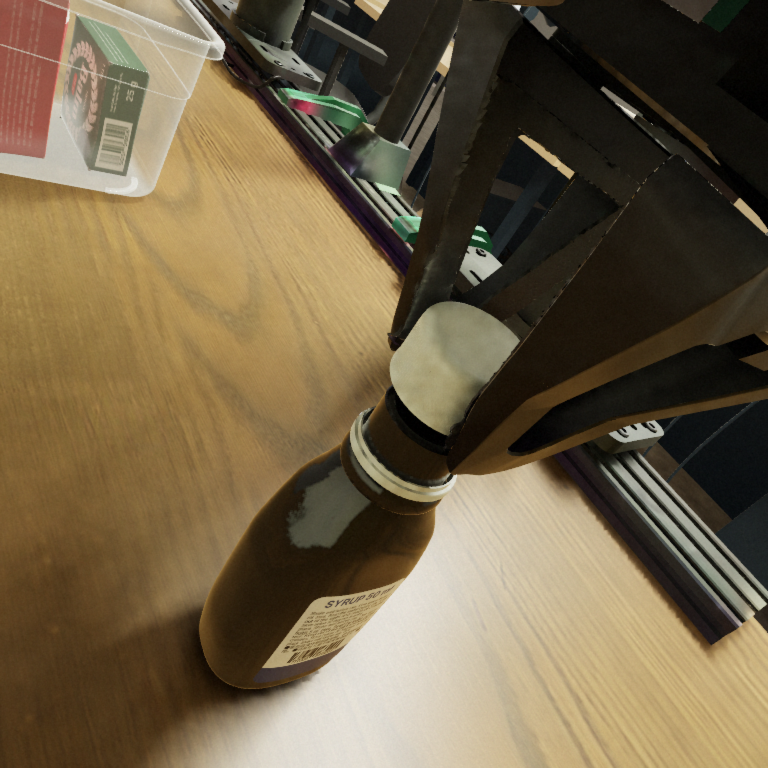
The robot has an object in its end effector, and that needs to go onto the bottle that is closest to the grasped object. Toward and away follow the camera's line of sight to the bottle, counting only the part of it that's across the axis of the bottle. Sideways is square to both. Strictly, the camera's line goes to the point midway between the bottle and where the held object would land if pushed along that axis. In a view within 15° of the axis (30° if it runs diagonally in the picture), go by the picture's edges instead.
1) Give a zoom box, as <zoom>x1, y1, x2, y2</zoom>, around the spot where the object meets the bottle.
<zoom>360, 280, 580, 500</zoom>
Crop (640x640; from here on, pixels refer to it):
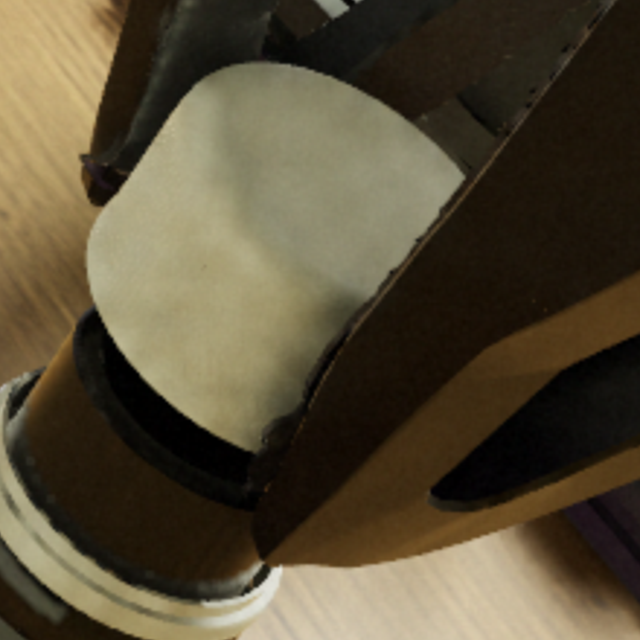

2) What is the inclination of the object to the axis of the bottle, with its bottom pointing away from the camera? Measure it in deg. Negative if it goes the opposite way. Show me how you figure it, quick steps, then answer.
Bottom at (249, 320)
10 mm back along its center line: (313, 238)
If it were straight, that would be at (315, 230)
The difference has a component of 6.9 px toward the camera
At about 5.57 px/mm, that's 6.9 / 5.57 = 1.2 mm
Its top leans asin(1.2 / 10) = 7° that way, so its bottom points away from the camera
Answer: +7

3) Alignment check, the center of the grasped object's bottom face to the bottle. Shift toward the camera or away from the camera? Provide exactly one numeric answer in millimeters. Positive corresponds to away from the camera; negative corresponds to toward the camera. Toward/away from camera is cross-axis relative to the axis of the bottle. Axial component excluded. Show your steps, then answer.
Bottom at (249, 320), bottle at (207, 395)
Gap along the axis ≈ 6.4 mm
Pushed straight on, it lands at (208, 375)
Its miss has a component of 16.8 px away from the camera
Scale that way ≈ 6.34 px/mm
Offset = 16.8 / 6.34 = 2.6 mm
Answer: -2.6

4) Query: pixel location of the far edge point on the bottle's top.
(251, 335)

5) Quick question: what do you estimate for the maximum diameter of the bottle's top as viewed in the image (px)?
298 px

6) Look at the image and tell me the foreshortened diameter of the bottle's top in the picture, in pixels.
155 px

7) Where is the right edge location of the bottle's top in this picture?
(329, 485)

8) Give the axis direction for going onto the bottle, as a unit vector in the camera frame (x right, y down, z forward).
[-0.47, 0.71, 0.53]

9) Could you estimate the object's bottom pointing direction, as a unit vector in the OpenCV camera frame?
[-0.43, 0.65, 0.63]

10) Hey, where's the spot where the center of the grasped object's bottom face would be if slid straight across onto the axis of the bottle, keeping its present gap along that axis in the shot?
(248, 340)
